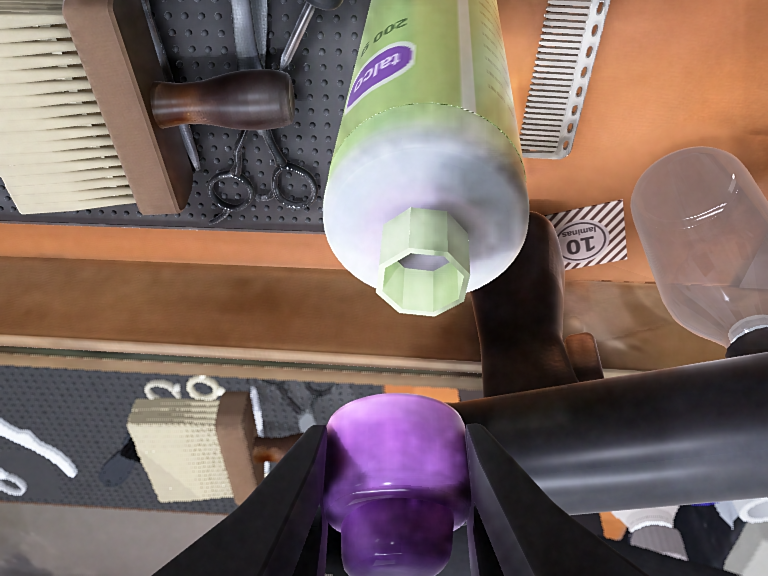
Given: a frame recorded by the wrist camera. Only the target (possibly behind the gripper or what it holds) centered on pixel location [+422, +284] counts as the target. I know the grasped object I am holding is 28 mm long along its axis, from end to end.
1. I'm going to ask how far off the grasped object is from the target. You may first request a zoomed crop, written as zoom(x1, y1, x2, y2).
zoom(160, 106, 630, 576)
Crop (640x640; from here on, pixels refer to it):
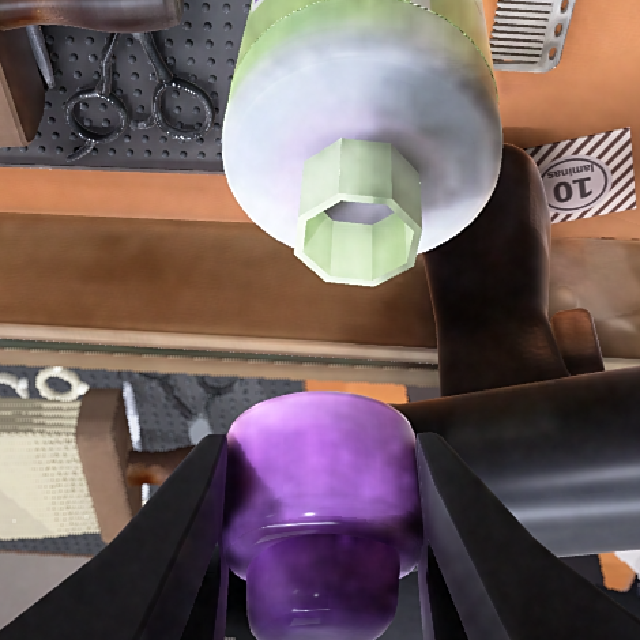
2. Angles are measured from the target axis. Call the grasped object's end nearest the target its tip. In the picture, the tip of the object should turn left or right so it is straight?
right
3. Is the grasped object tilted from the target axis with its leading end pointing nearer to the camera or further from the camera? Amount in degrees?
nearer, 4°
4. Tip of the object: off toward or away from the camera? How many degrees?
Toward, 4°
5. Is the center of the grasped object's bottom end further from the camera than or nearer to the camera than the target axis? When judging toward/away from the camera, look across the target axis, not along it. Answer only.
further
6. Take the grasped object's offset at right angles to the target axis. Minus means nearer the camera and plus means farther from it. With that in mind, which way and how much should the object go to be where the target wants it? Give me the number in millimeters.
-7.1 mm
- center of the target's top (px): (357, 242)
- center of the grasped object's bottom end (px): (320, 438)
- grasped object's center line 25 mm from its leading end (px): (324, 616)
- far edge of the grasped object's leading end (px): (318, 481)
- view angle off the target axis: 44°
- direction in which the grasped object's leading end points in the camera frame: [-0.01, -0.74, 0.67]
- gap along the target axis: 34.4 mm
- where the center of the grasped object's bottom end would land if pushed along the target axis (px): (331, 270)
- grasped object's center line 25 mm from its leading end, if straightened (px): (308, 610)
